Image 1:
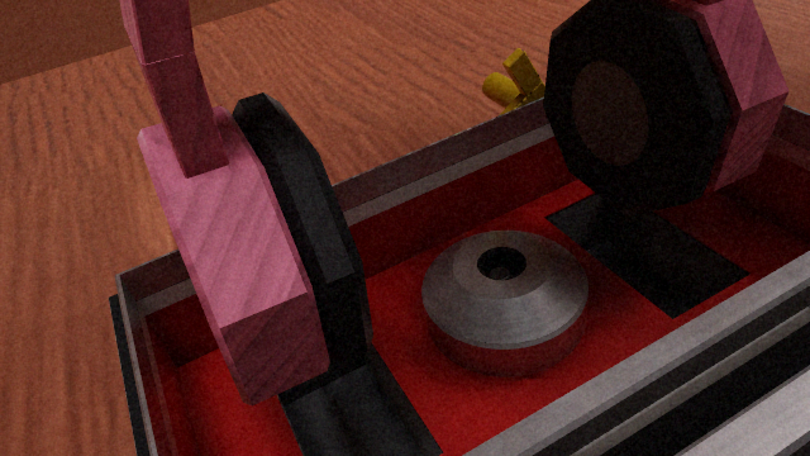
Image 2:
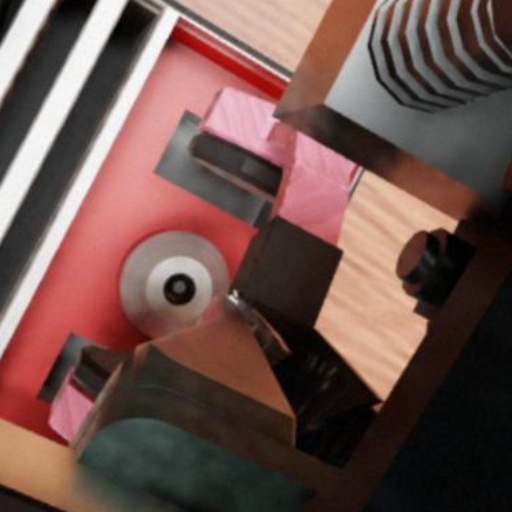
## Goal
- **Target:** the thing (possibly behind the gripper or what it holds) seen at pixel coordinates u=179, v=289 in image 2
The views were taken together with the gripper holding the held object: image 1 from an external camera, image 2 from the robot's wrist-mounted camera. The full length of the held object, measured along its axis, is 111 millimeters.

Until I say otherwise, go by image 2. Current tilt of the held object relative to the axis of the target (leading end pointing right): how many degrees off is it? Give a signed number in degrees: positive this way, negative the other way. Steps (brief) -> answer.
Leading end at (194, 274)
30 mm back along its center line: (205, 288)
If it were straight, that would be at (215, 287)
The difference has a component of 10.2 px left
At about 3.39 px/mm, that's 10.2 / 3.39 = 3.0 mm
Its back end leans asin(3.0 / 30) = 6° that way, so its leading end points right
So: 6

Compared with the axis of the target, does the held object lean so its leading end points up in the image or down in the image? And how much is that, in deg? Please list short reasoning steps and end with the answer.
Leading end at (194, 274)
30 mm back along its center line: (205, 288)
If it were straight, that would be at (215, 287)
The difference has a component of 0.7 px down in the image
At about 3.44 px/mm, that's 0.7 / 3.44 = 0.2 mm
Its back end leans asin(0.2 / 30) = 0° that way
So: 0°

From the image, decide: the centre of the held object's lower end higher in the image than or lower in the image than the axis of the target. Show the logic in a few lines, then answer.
Leading end at (194, 274), target at (179, 289)
Gap along the axis ≈ 8.1 mm
Pushed straight on, it lands at (188, 271)
Its miss has a component of 17.6 px up in the image
Scale that way ≈ 2.99 px/mm
Offset = 17.6 / 2.99 = 5.9 mm
So: Higher
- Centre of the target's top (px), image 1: (501, 263)
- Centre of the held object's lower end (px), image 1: (473, 248)
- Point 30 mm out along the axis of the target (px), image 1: (494, 150)
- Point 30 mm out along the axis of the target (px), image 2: (199, 304)
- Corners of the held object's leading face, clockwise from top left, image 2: (243, 110), (300, 142), (145, 435), (85, 408)
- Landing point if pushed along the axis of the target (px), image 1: (476, 275)

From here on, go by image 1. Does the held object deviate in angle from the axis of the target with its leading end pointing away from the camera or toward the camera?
Away
